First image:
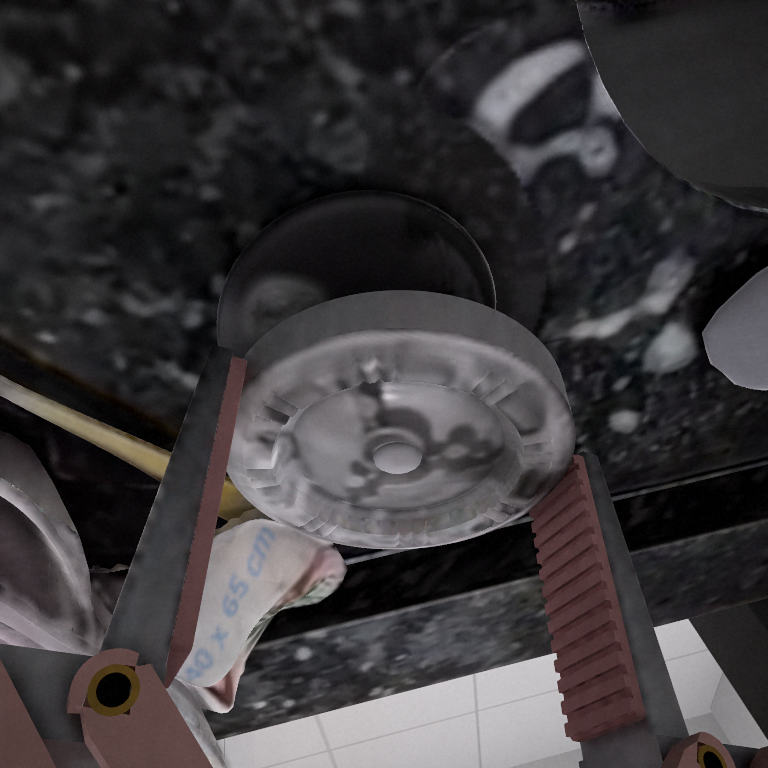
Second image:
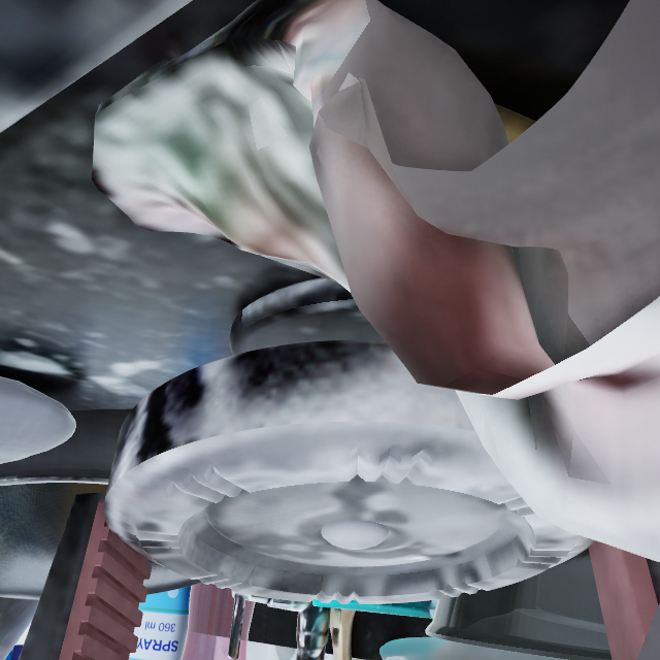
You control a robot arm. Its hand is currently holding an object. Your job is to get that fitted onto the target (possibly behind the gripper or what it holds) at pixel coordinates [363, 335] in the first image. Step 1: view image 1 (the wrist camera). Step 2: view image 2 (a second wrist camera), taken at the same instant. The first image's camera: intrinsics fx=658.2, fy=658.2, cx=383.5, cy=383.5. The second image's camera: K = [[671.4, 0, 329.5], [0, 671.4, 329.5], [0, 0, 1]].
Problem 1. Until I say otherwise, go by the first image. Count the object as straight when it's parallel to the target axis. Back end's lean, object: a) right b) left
b

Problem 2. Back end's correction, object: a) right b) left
a

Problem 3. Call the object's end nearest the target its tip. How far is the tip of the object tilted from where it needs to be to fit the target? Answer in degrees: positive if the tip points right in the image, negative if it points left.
+13°

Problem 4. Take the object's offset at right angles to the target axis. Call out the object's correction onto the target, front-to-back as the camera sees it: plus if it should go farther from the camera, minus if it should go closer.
-12.6 mm

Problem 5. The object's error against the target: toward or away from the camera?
Away

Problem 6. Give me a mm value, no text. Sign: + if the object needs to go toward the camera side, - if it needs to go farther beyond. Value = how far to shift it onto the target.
12.6

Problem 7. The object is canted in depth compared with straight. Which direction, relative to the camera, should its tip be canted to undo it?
Away from the camera

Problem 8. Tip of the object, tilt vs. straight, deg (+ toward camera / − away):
7°

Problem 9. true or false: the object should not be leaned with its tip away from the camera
false

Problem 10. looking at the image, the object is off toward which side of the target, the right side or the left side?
the right side

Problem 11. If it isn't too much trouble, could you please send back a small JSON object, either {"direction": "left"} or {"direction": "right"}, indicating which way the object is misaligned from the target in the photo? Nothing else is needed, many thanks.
{"direction": "right"}
